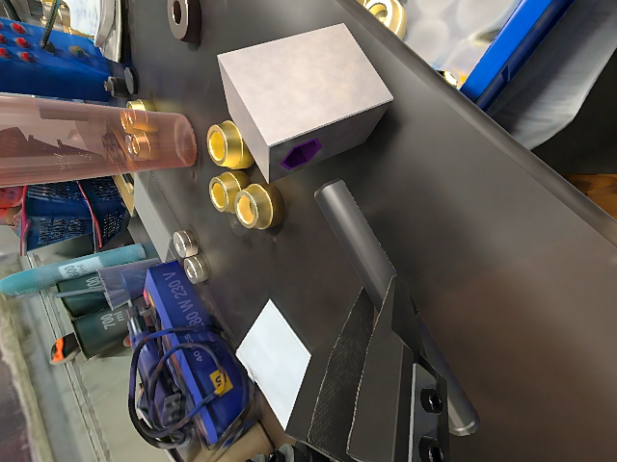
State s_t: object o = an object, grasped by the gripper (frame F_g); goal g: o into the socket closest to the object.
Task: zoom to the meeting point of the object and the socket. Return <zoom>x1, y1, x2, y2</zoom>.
<zoom>250, 90, 450, 290</zoom>
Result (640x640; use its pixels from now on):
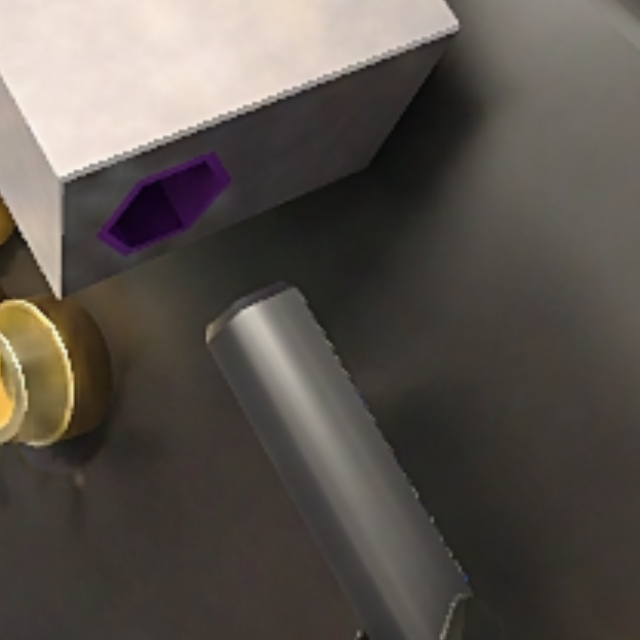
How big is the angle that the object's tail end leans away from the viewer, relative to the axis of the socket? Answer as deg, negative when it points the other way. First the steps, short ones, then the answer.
Leading end at (249, 308)
50 mm back along its center line: (424, 618)
If it were straight, that would be at (428, 616)
The difference has a component of 1.1 px toward the viewer
At about 1.57 px/mm, that's 1.1 / 1.57 = 0.7 mm
Its tail end leans asin(0.7 / 50) = 1° that way, so its leading end points away from the viewer
So: -1
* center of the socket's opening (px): (165, 207)
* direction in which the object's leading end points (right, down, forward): [-0.47, -0.87, 0.14]
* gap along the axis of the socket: 19.8 mm
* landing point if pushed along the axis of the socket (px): (184, 196)
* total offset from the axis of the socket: 3.2 mm
